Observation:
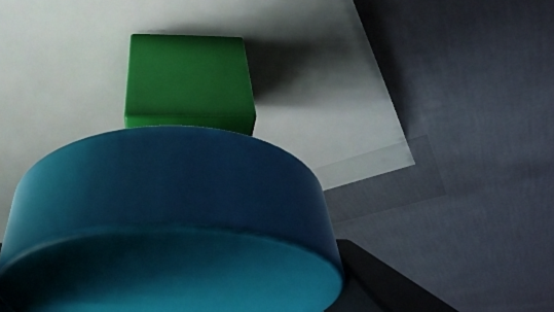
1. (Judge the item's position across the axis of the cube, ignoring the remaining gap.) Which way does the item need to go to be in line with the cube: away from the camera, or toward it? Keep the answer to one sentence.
It needs to go away from the camera.
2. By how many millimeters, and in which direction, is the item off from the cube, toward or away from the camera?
11.4 mm toward the camera
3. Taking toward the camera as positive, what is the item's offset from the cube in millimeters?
11.4 mm
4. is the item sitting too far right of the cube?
no
